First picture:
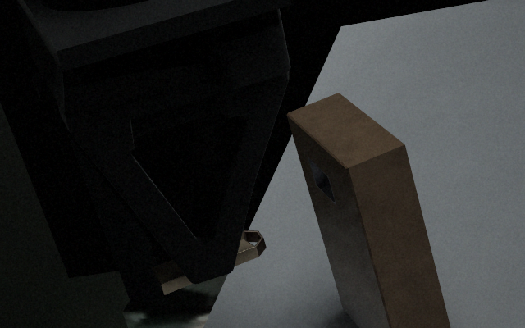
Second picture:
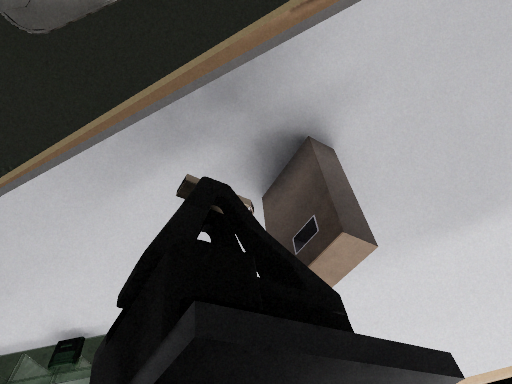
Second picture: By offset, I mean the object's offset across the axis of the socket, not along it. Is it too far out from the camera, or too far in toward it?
Too far out from the camera, 10.4 mm.
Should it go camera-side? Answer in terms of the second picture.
Yes.
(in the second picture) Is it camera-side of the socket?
No.
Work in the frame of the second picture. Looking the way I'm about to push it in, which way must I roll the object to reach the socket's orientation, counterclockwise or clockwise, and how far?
Counterclockwise, 4°.
